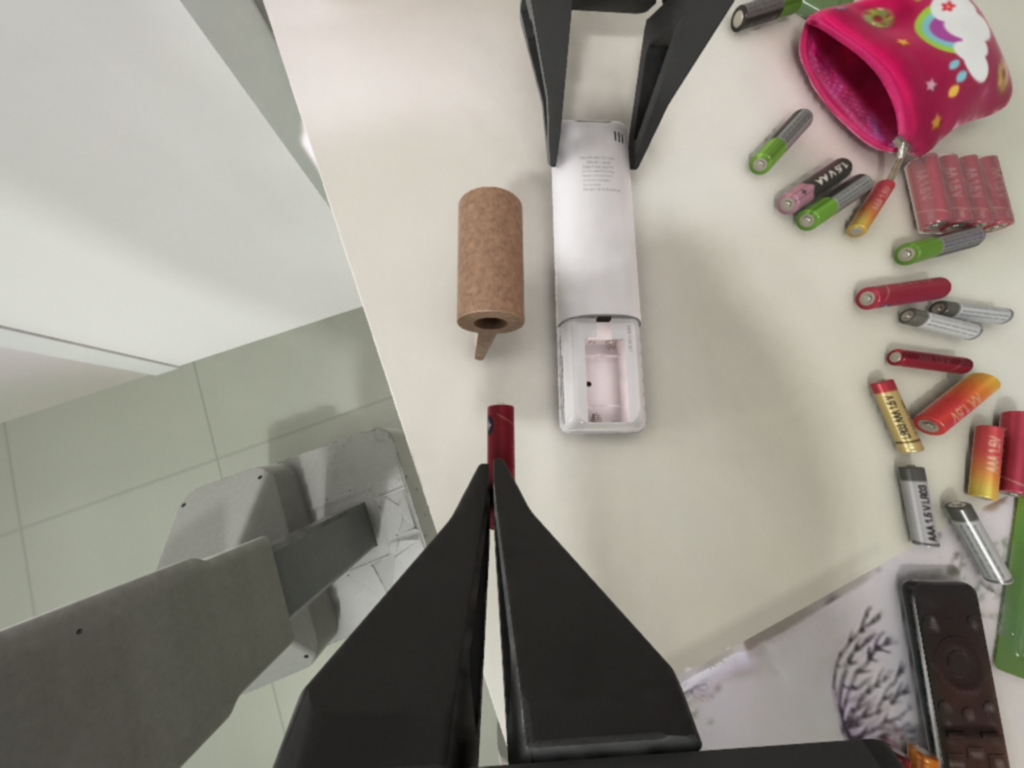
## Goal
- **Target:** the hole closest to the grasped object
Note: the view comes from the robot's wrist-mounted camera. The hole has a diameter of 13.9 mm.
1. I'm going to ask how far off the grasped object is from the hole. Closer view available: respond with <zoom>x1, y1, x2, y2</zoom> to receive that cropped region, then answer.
<zoom>340, 250, 600, 510</zoom>
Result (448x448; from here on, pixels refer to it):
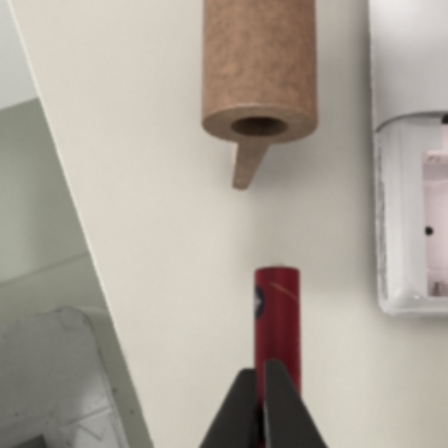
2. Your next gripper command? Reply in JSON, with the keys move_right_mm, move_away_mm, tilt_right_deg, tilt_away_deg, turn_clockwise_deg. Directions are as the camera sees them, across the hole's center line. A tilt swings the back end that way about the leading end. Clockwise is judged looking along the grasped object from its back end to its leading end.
{"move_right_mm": -3.7, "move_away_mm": 3.9, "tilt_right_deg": 0, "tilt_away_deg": 1, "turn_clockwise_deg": 0}
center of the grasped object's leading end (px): (276, 263)
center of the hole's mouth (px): (259, 127)
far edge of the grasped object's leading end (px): (276, 266)
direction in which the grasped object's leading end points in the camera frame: [-0.01, -0.98, 0.18]
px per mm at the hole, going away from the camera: 1.4
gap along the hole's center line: 33 mm
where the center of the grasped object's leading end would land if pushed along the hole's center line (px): (275, 121)
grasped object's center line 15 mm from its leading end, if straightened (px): (277, 333)
